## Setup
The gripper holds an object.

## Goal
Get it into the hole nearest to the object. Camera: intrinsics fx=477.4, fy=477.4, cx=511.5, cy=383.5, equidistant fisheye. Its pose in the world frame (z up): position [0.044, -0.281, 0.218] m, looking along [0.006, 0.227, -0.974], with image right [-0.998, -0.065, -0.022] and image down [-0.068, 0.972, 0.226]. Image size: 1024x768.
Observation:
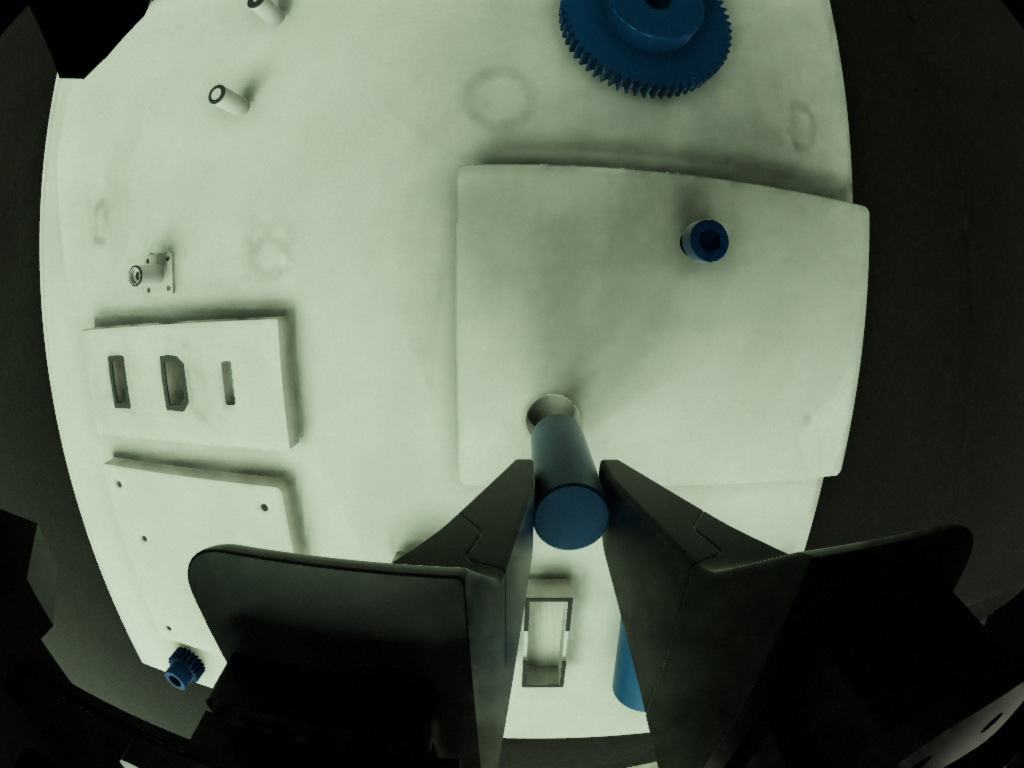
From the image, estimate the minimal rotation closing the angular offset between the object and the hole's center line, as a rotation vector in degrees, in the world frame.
[0, 0, 0]

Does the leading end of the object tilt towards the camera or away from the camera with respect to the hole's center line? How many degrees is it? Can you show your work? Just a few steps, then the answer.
Leading end at (557, 438)
30 mm back along its center line: (564, 480)
If it were straight, that would be at (565, 480)
The difference has a component of 0.4 px towards the camera
At about 3.72 px/mm, that's 0.4 / 3.72 = 0.1 mm
Its back end leans asin(0.1 / 30) = 0° that way
Answer: 0°

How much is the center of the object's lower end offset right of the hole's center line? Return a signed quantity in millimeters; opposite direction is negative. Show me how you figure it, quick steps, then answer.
Leading end at (557, 438), hole at (552, 420)
Gap along the axis ≈ 13.3 mm
Pushed straight in, it lands at (554, 425)
Its miss has a component of 0.7 px right
Scale that way ≈ 3.06 px/mm
Offset = 0.7 / 3.06 = 0.2 mm
Answer: 0.2

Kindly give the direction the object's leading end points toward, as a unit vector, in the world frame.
[-0.01, 0.00, -1.00]

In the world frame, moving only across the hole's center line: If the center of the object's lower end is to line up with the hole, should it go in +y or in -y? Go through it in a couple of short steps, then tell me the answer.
Move right ≈ -0.2 mm, along [-0.96, -0.28, 0.00]
Move away from the camera ≈ -1.8 mm, along [-0.28, 0.96, 0.00]
y: -0.2 × -0.28 + -1.8 × 0.96 = -1.7 mm
Answer: -y

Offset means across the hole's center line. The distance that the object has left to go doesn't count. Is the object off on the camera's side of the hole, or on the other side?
the other side

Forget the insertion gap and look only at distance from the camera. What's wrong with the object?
Too far from the camera.

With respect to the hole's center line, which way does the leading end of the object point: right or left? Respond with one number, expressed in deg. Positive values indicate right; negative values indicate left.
0

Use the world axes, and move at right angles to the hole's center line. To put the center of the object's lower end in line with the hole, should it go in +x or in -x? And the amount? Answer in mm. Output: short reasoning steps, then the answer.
Move right ≈ -0.2 mm, along [-0.96, -0.28, 0.00]
Move away from the camera ≈ -1.8 mm, along [-0.28, 0.96, 0.00]
x: -0.2 × -0.96 + -1.8 × -0.28 = 0.7 mm
Answer: +x, 0.7 mm

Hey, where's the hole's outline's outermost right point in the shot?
(578, 414)

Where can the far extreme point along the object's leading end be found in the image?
(562, 462)

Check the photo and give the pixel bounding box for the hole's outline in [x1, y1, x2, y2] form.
[526, 394, 579, 444]
